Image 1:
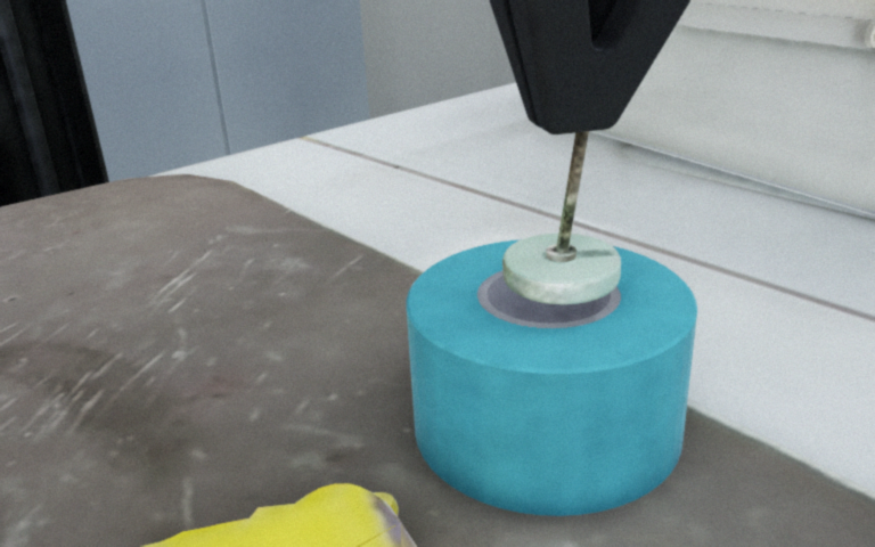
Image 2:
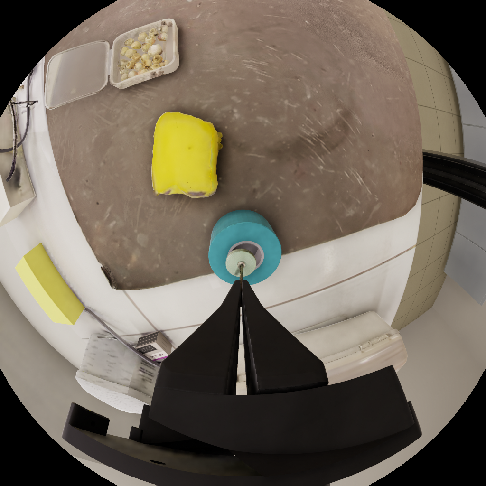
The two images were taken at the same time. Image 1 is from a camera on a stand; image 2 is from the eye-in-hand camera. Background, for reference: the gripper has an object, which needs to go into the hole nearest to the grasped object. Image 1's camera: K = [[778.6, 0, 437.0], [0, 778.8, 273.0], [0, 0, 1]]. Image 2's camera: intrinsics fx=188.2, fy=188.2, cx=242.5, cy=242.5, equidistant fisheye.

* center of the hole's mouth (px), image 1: (548, 293)
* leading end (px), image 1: (560, 277)
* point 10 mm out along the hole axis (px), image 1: (549, 248)
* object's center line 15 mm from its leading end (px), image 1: (562, 207)
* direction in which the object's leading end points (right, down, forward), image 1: [0.06, 0.89, 0.46]
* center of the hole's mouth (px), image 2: (245, 257)
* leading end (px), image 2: (240, 261)
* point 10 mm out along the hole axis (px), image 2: (247, 264)
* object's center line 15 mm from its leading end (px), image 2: (241, 272)
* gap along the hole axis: 5.4 mm
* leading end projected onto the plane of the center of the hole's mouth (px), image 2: (240, 257)
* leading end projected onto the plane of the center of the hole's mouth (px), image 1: (560, 301)
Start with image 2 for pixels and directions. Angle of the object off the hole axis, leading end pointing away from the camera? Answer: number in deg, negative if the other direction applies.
+2
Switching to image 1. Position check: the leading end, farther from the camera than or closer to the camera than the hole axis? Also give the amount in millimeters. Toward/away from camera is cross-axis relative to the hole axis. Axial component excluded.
3.6 mm closer
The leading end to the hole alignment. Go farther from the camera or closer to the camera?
farther
